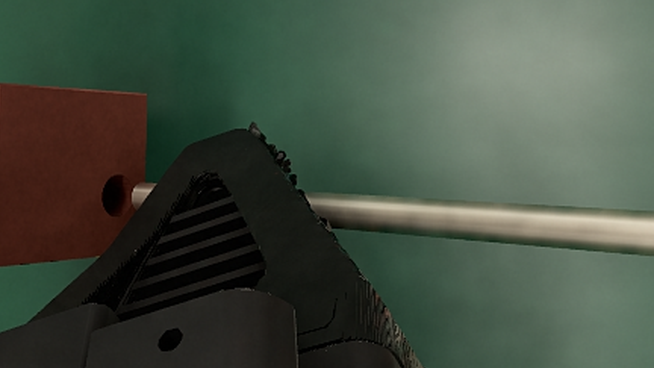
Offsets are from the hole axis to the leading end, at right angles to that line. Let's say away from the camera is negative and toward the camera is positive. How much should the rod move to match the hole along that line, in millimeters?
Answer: +2 mm
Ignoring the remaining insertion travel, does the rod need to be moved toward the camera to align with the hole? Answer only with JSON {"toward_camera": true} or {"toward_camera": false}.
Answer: {"toward_camera": true}
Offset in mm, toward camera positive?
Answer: -2 mm
